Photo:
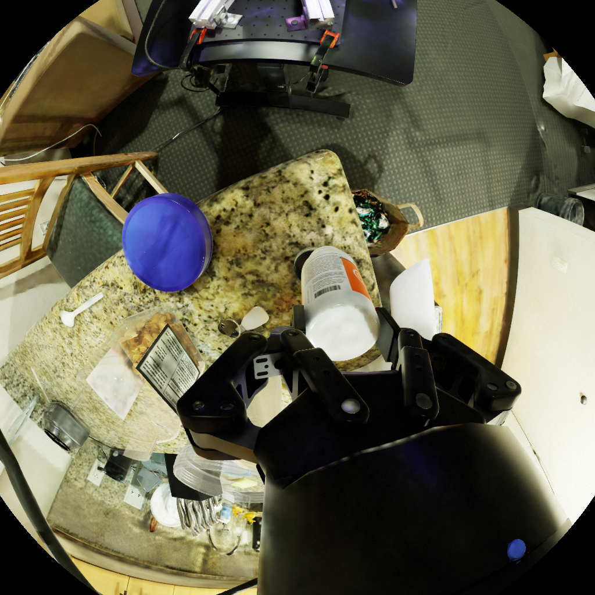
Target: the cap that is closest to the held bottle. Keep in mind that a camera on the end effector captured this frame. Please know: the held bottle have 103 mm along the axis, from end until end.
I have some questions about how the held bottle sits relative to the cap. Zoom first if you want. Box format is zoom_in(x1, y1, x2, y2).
zoom_in(240, 150, 420, 330)
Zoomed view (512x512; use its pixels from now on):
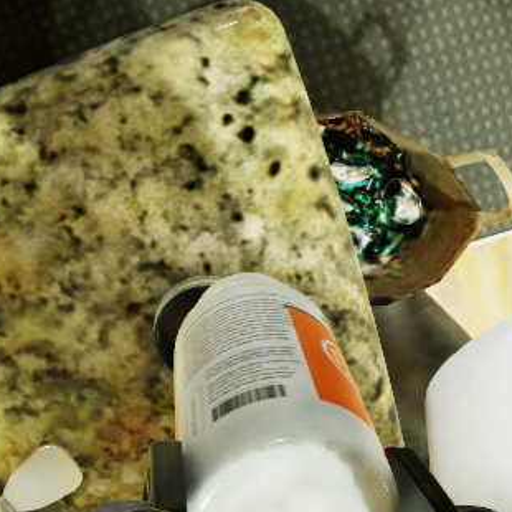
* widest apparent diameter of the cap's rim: 101 px
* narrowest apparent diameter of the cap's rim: 93 px
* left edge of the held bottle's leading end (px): (194,331)
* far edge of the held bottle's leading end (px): (254,368)
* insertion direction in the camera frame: [0.02, -0.48, 0.88]
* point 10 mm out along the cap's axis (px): (208,347)
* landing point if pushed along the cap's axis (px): (242,307)
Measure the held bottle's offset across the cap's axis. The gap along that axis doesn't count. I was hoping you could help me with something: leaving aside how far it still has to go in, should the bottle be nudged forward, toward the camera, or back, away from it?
back
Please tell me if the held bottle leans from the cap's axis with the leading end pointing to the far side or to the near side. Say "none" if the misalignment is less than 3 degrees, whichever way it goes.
near side
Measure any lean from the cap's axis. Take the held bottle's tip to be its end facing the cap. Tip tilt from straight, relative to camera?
5.2° toward the camera.
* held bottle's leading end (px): (246,322)
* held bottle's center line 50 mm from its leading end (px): (264,400)
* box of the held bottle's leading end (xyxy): [193, 272, 299, 368]
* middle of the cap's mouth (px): (207,336)
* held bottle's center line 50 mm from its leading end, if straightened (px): (263,385)
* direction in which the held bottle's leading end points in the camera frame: [0.00, -0.56, 0.83]
